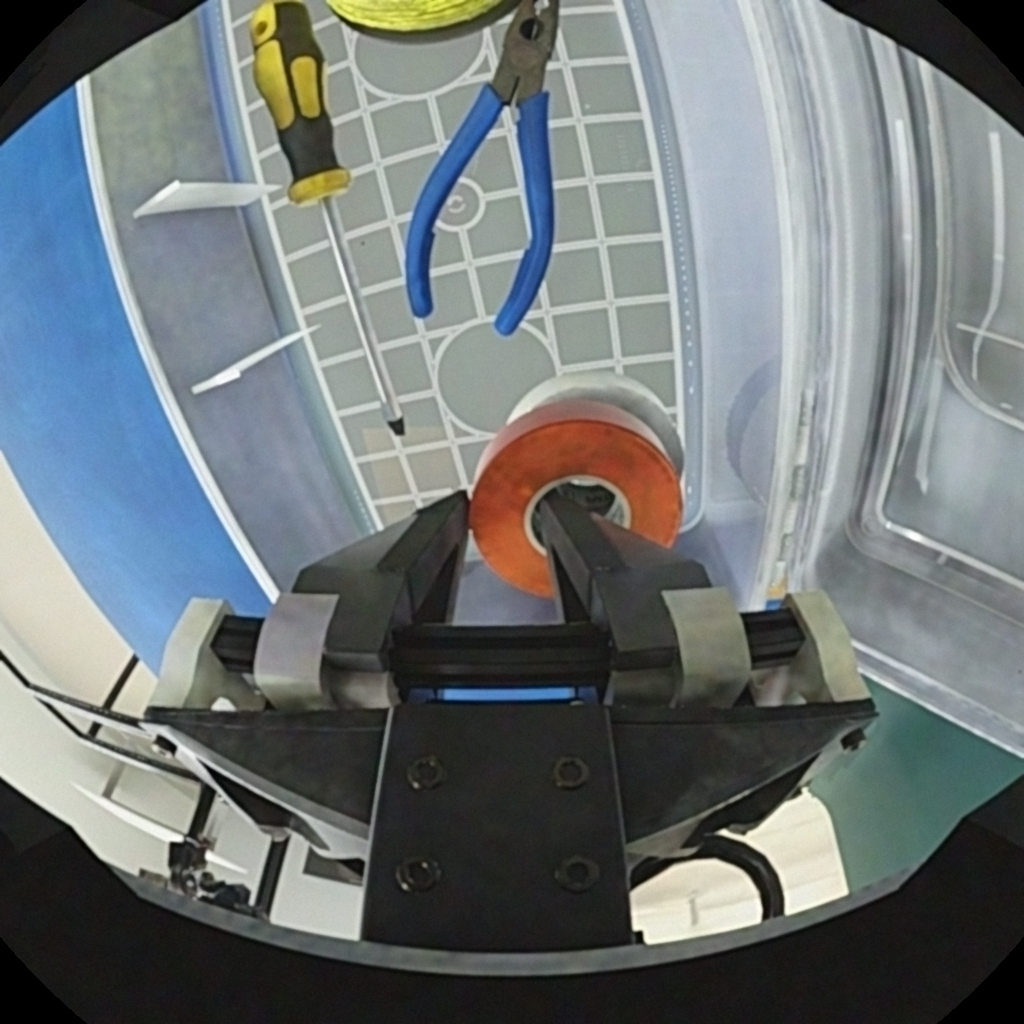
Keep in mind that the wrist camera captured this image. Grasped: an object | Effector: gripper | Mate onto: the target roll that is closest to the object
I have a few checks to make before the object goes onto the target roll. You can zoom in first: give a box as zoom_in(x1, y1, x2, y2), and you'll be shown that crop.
zoom_in(350, 240, 730, 620)
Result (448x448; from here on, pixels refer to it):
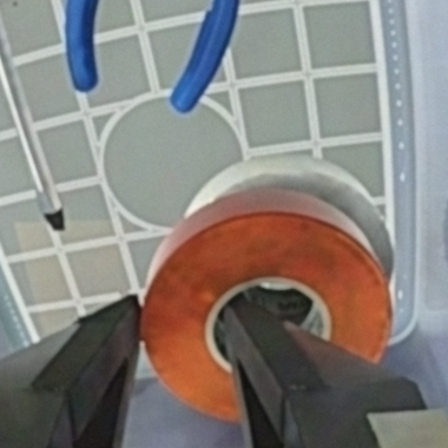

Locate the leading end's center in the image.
[264, 298]

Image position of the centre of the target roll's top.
[287, 275]

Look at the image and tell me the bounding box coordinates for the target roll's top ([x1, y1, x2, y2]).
[175, 171, 395, 360]

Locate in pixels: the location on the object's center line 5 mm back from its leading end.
[265, 307]

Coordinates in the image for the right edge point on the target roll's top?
[396, 258]

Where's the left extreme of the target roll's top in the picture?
[177, 293]

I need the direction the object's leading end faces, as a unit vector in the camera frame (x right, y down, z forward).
[0.04, -0.56, 0.83]

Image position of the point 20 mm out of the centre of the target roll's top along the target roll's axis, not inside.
[294, 309]

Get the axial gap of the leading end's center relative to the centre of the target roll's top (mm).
11 mm

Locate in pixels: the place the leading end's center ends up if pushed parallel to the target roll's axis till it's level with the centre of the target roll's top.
[261, 280]

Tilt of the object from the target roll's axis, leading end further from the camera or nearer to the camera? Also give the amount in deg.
Further, 1°

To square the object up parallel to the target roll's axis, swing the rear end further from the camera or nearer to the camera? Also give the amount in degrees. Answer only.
Further, 1°

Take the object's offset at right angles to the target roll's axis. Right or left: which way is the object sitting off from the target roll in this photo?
left

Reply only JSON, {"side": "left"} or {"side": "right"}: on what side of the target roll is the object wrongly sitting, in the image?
{"side": "left"}

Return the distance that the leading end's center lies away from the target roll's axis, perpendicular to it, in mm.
9 mm
